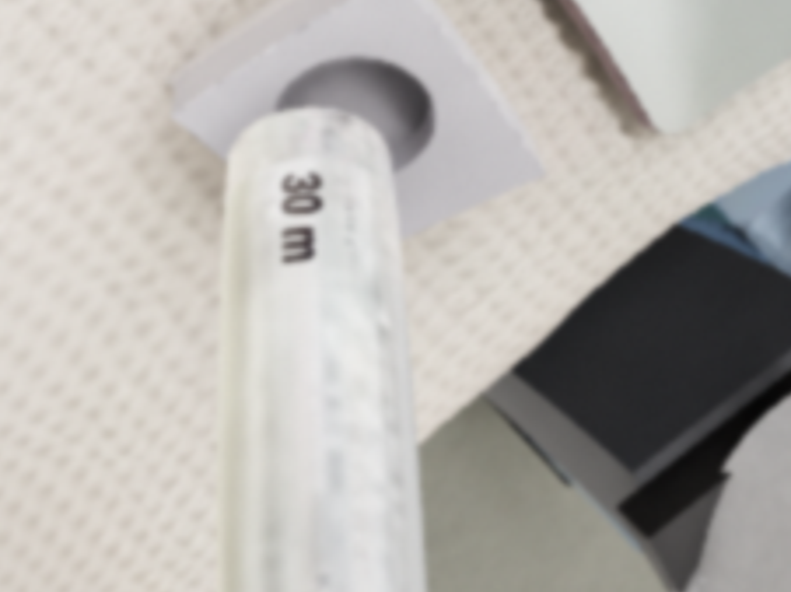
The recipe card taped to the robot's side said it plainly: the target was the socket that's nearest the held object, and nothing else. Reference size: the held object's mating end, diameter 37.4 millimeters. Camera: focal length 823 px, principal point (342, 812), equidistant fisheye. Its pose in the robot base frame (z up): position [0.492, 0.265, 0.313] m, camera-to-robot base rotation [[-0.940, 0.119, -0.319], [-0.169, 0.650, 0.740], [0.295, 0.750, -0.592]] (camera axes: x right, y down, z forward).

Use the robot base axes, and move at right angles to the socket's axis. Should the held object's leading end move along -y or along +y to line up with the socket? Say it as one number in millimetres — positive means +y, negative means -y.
-5.6

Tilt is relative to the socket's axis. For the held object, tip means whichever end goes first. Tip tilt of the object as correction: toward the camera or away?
As correction, the tip should be tilted 12° away from the camera.

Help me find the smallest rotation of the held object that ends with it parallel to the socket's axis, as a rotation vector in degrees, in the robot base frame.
[12, 2, -3]

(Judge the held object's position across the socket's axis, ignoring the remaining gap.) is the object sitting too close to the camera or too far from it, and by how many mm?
too far from the camera, 3.4 mm

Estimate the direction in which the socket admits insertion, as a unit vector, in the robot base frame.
[-0.13, -0.49, -0.86]

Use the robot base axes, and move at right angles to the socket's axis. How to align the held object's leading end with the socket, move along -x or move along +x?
-x

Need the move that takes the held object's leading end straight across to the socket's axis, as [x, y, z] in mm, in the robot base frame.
[-9.2, -5.6, 4.5]

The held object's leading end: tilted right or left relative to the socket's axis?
right

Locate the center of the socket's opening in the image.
(354, 122)

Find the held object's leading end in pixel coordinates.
(309, 158)

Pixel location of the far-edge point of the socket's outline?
(358, 181)

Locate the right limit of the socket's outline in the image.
(435, 119)

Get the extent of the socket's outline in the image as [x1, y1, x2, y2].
[272, 57, 435, 181]

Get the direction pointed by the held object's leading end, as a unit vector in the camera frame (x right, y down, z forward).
[-0.03, -1.00, -0.02]

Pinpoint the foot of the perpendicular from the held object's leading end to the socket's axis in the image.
(357, 143)

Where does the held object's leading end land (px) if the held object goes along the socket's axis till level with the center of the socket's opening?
(307, 136)

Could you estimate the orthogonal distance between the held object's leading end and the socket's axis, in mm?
11.7 mm
